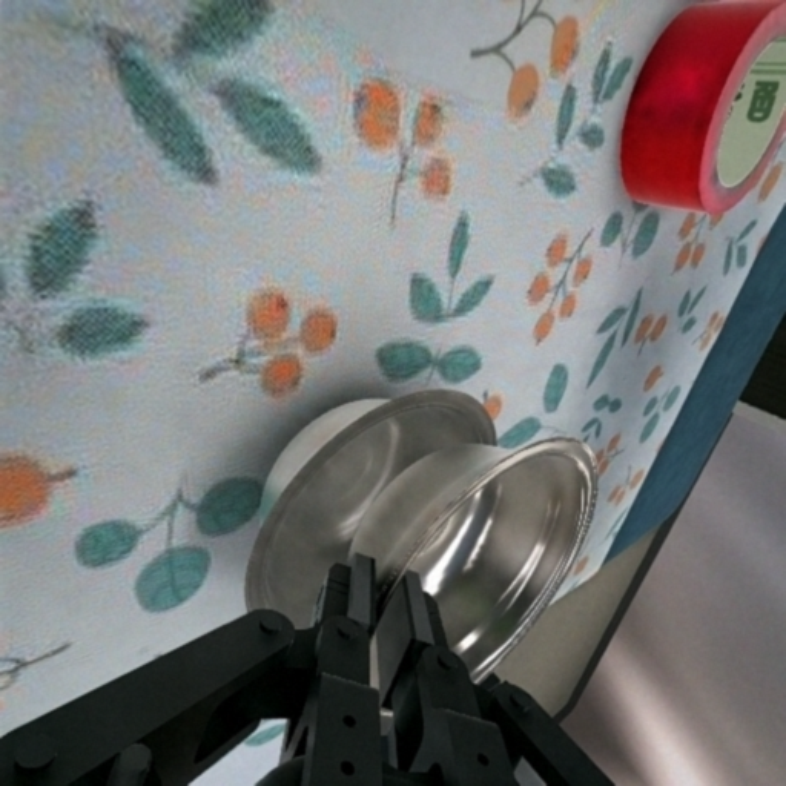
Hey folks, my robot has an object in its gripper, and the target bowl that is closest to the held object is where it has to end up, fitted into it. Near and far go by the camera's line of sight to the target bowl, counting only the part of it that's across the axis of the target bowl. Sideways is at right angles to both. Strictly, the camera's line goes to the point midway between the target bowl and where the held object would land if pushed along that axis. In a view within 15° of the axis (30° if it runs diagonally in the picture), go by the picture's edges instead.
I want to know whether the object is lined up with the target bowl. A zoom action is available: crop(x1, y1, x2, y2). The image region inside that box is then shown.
crop(130, 230, 600, 700)
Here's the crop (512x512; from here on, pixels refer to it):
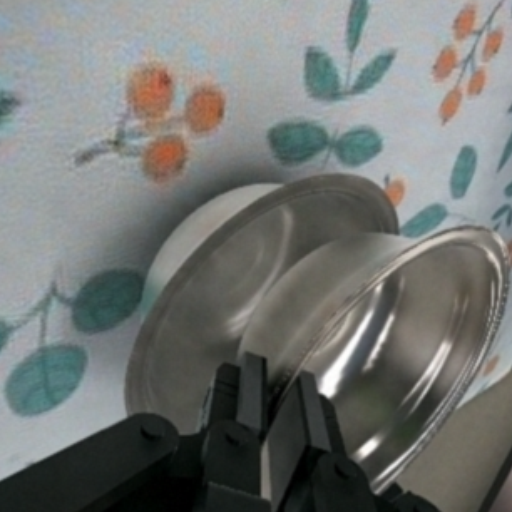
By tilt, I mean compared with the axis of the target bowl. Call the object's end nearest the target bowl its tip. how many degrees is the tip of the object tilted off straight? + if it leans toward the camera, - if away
-2°
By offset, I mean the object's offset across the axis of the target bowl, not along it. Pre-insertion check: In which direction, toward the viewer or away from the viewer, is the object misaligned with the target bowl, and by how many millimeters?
Away from the viewer, 7 mm
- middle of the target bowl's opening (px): (283, 321)
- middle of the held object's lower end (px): (312, 318)
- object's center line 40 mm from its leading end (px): (384, 383)
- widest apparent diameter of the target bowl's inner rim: 308 px
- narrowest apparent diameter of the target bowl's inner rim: 164 px
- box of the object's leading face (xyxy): [240, 242, 374, 390]
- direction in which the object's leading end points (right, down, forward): [-0.61, -0.41, 0.68]
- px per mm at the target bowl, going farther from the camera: 1.3
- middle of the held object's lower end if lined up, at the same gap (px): (290, 329)
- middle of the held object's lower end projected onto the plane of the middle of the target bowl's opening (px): (305, 311)
